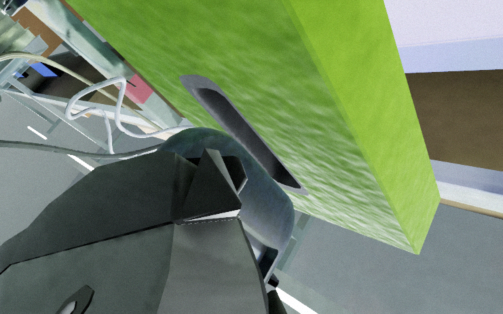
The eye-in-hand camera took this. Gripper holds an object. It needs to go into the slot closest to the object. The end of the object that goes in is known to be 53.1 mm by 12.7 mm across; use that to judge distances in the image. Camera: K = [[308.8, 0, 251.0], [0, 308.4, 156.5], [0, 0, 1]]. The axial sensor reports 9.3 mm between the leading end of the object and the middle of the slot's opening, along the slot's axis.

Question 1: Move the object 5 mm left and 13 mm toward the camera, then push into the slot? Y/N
No. That move goes the wrong way. Move the object 5 mm left and 13 mm away from the camera. Then guide it straight in.
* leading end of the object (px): [256, 166]
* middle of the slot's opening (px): [252, 145]
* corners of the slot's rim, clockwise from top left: [187, 87], [217, 88], [304, 191], [275, 182]
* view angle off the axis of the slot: 71.0 degrees
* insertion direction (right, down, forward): [0.51, -0.81, 0.29]
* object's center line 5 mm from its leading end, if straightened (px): [247, 180]
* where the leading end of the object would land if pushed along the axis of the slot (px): [272, 141]
